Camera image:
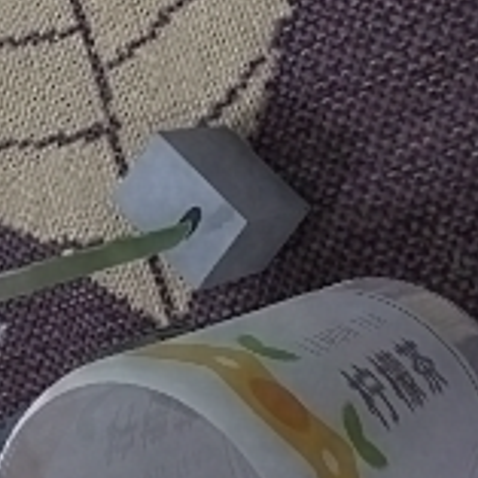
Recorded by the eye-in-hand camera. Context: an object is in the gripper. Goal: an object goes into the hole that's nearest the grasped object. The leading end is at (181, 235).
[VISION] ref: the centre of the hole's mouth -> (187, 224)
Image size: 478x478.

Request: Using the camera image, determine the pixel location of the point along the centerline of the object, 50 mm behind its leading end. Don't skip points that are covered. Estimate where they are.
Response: (63, 271)

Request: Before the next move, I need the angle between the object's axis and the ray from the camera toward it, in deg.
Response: 30°

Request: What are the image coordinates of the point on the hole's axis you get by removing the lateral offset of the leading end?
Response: (169, 228)

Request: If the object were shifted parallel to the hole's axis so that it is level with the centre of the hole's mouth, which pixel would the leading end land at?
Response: (200, 230)

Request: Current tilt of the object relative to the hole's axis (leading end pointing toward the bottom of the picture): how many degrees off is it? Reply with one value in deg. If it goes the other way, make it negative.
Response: -2

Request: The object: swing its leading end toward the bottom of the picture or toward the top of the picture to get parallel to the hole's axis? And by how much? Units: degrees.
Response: Down, 2°

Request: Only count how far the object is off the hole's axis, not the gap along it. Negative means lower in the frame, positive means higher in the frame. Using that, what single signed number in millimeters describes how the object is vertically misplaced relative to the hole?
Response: -2 mm

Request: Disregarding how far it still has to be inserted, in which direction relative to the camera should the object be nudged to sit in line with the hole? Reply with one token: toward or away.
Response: away

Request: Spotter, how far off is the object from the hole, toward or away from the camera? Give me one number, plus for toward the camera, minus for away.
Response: +3 mm

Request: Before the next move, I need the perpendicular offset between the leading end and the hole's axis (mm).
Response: 4 mm
